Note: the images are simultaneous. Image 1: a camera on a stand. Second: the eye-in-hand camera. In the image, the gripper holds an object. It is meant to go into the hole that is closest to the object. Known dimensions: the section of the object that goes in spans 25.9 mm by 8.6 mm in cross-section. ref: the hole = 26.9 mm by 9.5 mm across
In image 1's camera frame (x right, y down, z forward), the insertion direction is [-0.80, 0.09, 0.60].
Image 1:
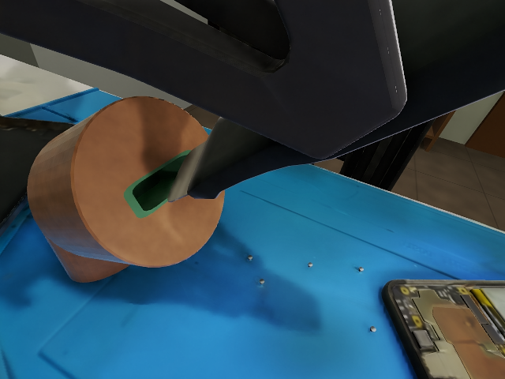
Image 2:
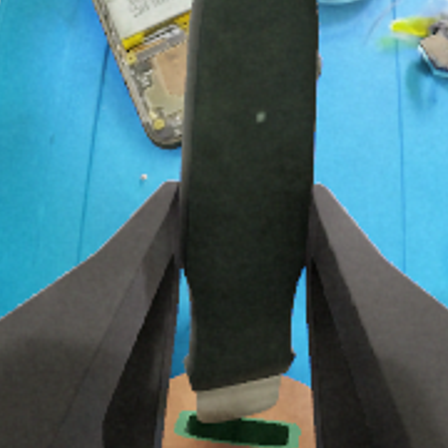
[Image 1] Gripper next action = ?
Tilt the object's tail end 10° toward the bottom of the picture and 5° further from the camera, pivoting on its leading end. Roll it 26° clockwise, as seen from its tail end. Move the object 0.5 mm toward the bottom of the picture. Then push it straight in.

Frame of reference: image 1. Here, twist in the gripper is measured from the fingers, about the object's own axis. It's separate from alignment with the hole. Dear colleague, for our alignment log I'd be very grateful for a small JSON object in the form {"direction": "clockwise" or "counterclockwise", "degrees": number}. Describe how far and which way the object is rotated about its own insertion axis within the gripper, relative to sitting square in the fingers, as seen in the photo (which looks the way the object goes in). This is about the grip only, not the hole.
{"direction": "counterclockwise", "degrees": 19}

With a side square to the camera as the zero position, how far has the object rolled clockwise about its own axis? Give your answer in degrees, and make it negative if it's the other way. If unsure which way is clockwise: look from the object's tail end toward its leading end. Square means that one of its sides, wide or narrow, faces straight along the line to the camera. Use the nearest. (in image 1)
-32
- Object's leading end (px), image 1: (176, 177)
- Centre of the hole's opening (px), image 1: (168, 180)
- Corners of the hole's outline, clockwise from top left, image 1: (129, 189), (187, 152), (198, 174), (145, 214)
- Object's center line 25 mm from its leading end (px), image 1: (223, 152)
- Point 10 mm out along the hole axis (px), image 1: (186, 177)
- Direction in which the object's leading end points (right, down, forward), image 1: [-0.70, 0.24, 0.67]
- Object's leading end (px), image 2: (237, 417)
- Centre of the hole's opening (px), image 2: (237, 430)
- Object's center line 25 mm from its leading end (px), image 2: (240, 353)
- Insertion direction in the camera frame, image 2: [-0.06, 0.98, 0.20]
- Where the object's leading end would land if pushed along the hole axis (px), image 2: (237, 431)
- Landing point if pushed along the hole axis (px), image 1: (167, 179)

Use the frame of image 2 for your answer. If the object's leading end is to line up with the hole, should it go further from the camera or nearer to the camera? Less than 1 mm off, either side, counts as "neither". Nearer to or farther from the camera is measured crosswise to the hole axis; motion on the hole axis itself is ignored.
neither
